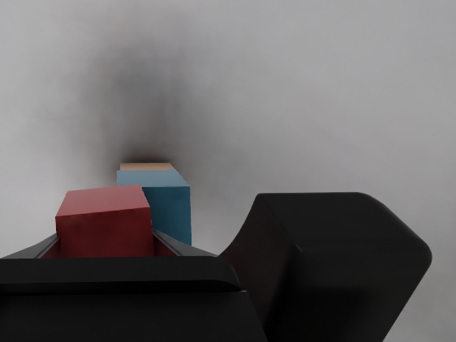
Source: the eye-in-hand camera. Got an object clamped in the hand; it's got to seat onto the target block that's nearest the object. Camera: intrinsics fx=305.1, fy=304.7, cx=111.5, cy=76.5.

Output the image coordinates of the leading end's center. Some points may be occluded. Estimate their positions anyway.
(107, 225)
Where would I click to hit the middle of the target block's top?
(154, 224)
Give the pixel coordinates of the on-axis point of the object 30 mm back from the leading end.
(107, 250)
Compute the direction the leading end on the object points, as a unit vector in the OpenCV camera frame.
[-0.02, 0.10, 0.99]
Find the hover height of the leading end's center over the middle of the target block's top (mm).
1.8 mm
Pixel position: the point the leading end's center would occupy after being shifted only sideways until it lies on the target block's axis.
(154, 225)
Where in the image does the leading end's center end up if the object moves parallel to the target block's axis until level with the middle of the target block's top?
(107, 223)
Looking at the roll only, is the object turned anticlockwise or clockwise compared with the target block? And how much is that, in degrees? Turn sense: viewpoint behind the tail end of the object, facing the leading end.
Anticlockwise, 4°
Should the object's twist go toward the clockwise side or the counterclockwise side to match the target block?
clockwise
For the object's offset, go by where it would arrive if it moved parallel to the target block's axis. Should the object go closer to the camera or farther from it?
Farther
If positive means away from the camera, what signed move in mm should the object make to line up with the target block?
+3.1 mm
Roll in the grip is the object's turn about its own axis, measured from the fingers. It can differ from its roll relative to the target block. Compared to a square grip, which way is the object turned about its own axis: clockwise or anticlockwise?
Anticlockwise
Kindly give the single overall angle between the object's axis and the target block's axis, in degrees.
3°
